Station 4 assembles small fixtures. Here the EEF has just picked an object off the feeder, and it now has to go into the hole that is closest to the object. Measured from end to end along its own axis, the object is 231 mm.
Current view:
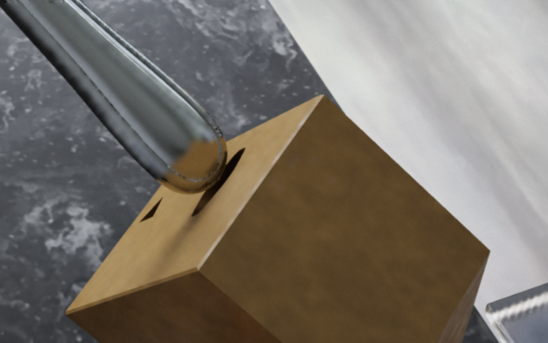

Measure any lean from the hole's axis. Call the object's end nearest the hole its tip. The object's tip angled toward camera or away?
away
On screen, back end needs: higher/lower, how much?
Lower, 3°
